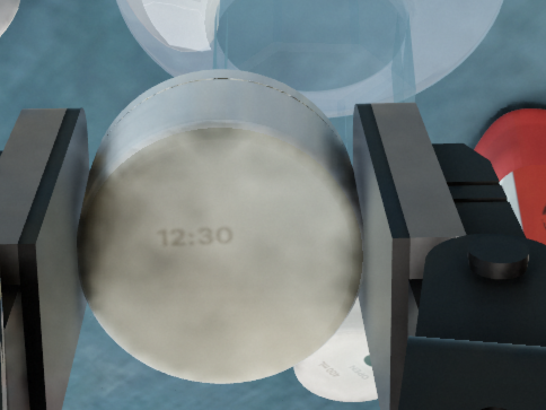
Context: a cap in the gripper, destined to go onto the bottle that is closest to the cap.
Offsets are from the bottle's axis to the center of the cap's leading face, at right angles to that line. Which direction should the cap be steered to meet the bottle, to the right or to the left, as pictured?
It should be steered to the right.

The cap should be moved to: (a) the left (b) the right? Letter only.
b

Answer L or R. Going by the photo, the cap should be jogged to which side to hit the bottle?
R

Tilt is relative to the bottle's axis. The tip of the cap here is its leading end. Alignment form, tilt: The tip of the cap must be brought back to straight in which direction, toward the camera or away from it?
The tip must be brought back 23° toward the camera.

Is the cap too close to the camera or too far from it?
Too far

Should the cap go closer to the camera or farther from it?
Closer
